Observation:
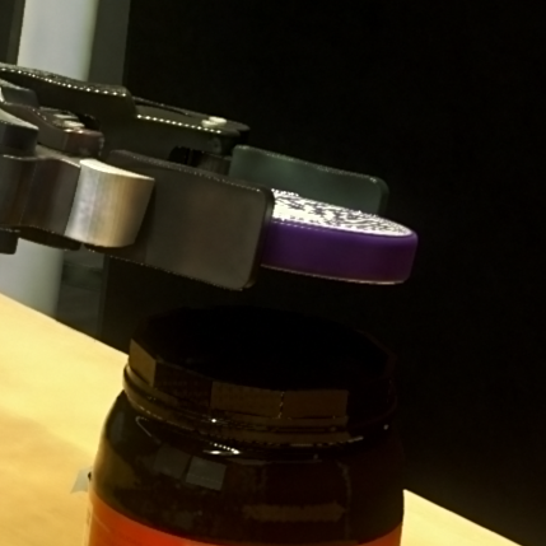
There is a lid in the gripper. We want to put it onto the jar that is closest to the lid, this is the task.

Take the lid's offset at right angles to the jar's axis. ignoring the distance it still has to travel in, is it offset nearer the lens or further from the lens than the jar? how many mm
nearer the lens, 4.9 mm
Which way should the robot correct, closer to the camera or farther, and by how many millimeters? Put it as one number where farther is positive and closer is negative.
+4.9 mm
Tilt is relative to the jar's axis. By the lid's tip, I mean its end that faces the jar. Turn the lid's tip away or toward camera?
away
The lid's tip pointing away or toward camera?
toward
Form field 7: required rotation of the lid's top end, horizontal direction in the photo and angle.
Left, 5.3°
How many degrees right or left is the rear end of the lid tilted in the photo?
5.3° right.
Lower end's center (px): (261, 247)
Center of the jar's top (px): (265, 346)
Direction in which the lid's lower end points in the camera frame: [-0.21, 0.97, 0.14]
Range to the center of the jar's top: 84.4 cm
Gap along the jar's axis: 24.0 mm
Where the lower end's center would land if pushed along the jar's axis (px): (249, 351)
